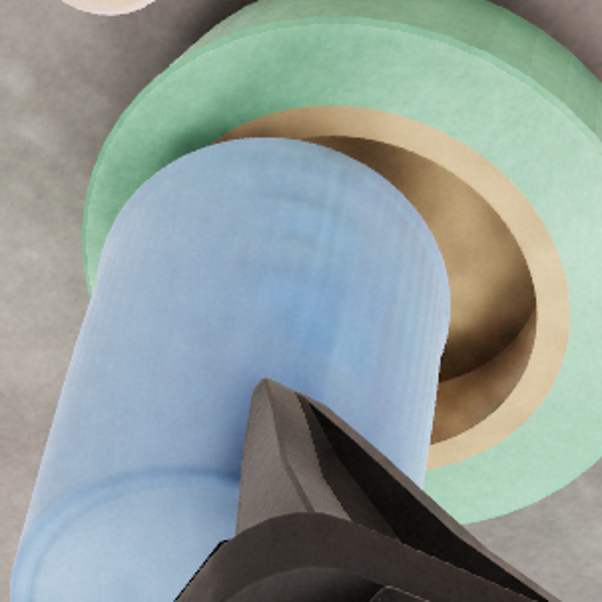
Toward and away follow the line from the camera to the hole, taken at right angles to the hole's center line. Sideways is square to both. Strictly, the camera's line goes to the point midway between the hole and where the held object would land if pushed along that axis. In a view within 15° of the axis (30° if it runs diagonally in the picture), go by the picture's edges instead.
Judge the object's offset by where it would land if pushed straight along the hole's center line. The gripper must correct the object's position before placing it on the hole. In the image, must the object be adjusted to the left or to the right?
To the right
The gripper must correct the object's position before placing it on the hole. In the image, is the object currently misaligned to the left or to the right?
To the left
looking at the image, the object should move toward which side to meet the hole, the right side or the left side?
the right side
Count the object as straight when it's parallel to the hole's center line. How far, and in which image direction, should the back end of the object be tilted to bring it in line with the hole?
7.9° to the left
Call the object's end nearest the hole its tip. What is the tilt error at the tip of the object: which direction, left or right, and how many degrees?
Left, 7.9°
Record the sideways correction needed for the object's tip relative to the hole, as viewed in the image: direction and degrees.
Right, 7.9°
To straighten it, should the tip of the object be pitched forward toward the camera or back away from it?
The tip should be pitched forward toward the camera.
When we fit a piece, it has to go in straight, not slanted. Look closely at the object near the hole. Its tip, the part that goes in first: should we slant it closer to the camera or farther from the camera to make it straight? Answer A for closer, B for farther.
A
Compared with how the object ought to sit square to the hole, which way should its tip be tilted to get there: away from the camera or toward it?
Toward it
